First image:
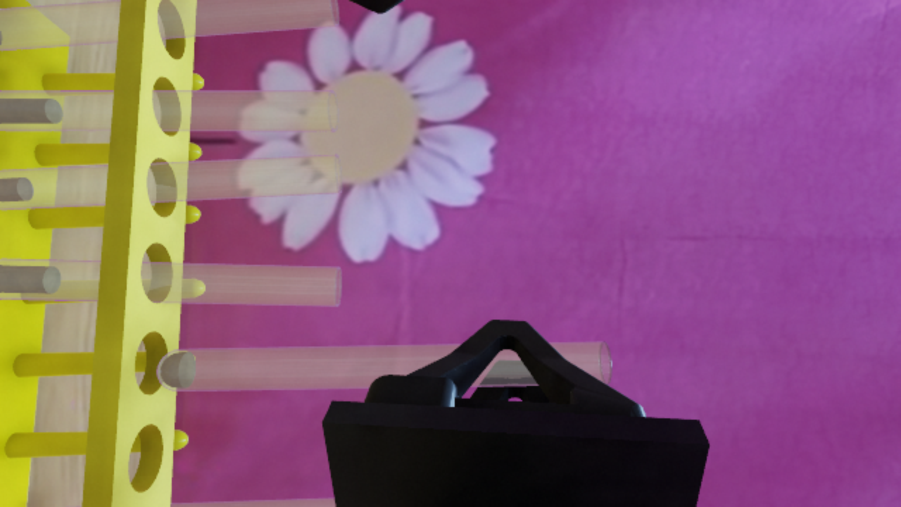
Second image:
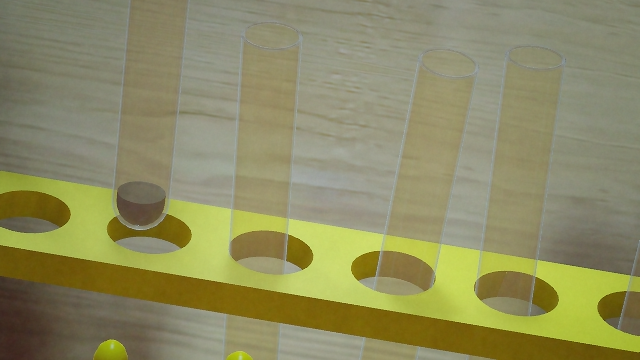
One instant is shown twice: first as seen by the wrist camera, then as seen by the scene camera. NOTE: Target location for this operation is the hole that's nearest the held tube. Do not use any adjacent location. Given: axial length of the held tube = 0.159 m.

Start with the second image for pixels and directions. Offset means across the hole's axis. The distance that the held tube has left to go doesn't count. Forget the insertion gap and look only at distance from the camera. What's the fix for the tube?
Move it away from the camera.
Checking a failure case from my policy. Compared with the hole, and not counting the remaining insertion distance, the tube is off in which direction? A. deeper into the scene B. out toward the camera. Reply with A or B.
B
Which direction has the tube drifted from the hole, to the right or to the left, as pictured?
It has drifted to the left.
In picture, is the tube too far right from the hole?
No
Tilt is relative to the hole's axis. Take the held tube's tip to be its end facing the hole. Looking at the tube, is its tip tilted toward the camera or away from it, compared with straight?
toward
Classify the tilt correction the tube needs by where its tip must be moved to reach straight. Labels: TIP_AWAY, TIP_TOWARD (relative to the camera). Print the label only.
TIP_AWAY
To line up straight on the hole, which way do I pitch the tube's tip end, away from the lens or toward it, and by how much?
Away from the lens, 2.1°
